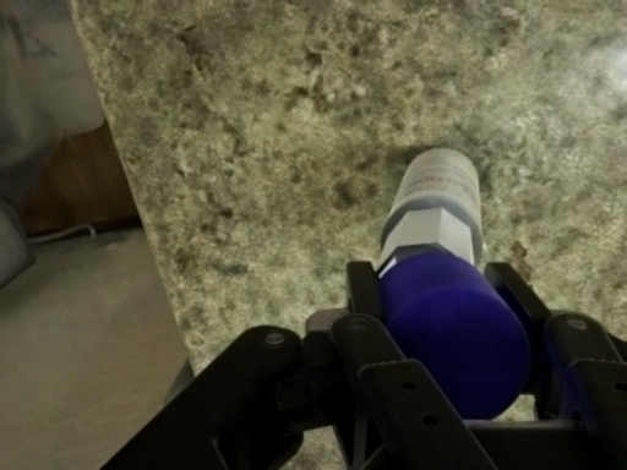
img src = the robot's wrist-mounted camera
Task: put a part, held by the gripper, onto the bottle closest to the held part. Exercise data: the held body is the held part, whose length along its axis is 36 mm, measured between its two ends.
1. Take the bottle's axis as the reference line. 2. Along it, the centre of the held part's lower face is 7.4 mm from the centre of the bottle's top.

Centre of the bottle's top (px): (423, 288)
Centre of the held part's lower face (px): (430, 312)
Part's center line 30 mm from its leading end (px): (454, 360)
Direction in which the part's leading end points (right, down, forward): [0.01, -0.25, 0.97]
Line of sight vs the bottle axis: 26.2°
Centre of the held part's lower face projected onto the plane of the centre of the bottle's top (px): (431, 300)

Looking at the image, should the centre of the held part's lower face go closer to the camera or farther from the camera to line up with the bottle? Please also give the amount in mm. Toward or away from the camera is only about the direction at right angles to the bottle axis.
Closer, 3.6 mm

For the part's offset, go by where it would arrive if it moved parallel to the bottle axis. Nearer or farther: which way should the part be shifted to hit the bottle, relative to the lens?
Nearer

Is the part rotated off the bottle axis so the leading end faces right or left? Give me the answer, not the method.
Left

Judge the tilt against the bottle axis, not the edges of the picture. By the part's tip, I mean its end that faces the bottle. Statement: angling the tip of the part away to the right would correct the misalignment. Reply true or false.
true

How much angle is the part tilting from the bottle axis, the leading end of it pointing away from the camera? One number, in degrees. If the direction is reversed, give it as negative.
7.4
